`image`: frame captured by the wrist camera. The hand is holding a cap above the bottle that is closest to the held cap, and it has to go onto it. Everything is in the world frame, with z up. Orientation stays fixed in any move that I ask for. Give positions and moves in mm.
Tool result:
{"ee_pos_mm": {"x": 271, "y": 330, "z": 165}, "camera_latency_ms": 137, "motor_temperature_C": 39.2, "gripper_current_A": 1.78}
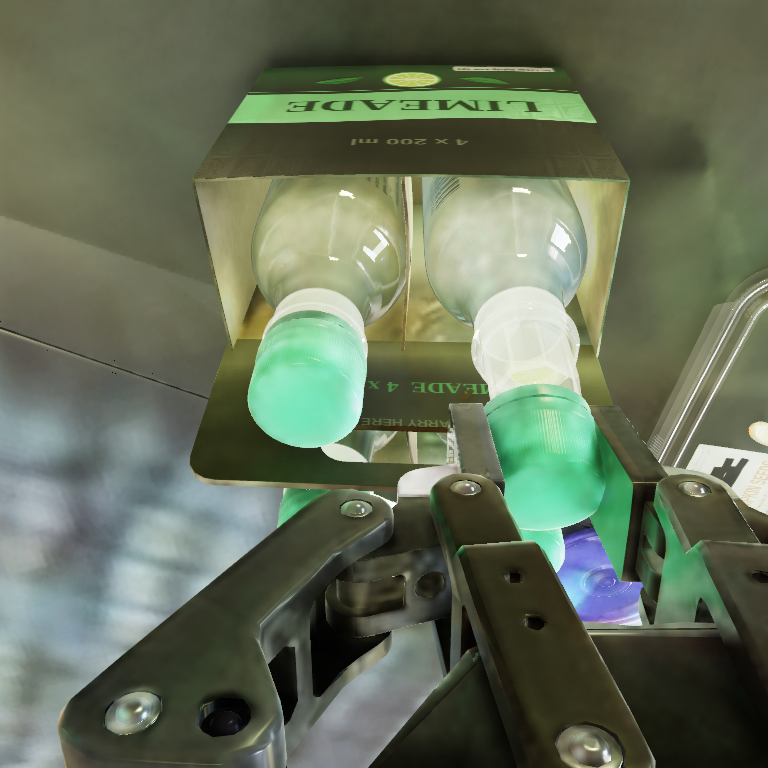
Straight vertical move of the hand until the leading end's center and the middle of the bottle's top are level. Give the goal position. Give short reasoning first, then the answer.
Now at {"x": 271, "y": 330, "z": 165}
Move by {"x": 0, "y": 0, "z": -2}
x: 271 + 0 = 271
y: 330 + 0 = 330
z: 165 - 2 = 163
=> {"x": 271, "y": 330, "z": 163}
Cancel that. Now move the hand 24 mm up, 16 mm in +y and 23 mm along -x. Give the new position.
{"x": 248, "y": 346, "z": 189}
